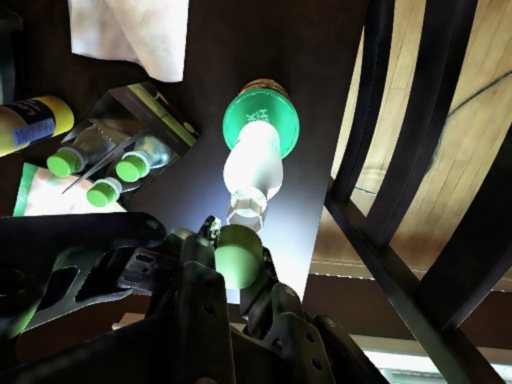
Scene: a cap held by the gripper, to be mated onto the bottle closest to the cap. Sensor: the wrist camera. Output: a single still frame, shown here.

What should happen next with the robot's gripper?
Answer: Tilt the cap's tail end 4 degrees away from the camera, pivoting on its leading end. Shift the cap 2.5 mm right. Then slide it straight on.
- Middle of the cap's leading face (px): x=236, y=246
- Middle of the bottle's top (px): x=244, y=224
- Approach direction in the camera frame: [0.06, -0.48, 0.87]
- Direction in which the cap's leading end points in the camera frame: [0.05, -0.42, 0.91]
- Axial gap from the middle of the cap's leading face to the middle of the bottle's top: 20.5 mm
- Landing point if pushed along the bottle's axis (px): x=240, y=223
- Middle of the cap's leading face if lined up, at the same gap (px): x=240, y=247
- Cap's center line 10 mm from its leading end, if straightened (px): x=233, y=260
